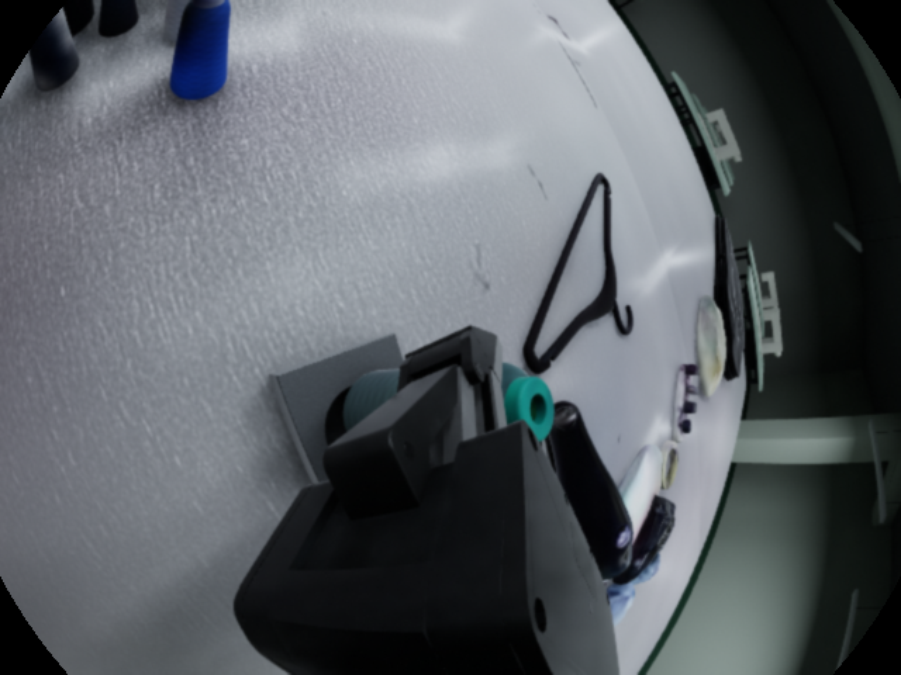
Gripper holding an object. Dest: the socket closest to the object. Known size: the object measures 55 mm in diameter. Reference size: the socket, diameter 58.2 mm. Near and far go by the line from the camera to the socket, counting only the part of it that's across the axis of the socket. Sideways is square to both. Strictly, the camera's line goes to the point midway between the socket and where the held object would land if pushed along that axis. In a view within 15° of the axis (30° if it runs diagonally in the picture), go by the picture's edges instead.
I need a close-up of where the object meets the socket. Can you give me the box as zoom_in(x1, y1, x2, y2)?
zoom_in(270, 240, 570, 540)
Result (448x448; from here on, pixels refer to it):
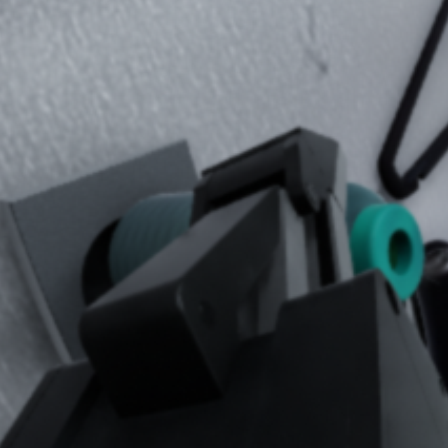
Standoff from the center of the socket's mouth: 10 mm
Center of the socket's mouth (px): (146, 279)
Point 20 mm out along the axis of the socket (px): (165, 286)
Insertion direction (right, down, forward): [-0.59, 0.09, 0.80]
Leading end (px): (165, 260)
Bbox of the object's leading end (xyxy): [107, 196, 216, 325]

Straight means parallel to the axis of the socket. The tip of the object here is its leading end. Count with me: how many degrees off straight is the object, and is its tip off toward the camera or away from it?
6 degrees, toward the camera.

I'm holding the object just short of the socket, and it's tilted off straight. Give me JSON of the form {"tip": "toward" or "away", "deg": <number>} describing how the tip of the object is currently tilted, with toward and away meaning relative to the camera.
{"tip": "toward", "deg": 6}
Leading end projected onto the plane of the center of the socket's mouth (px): (155, 258)
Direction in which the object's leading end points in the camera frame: [-0.69, 0.18, 0.70]

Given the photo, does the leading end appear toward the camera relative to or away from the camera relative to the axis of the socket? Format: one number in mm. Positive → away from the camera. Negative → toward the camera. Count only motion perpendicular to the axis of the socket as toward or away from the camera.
2
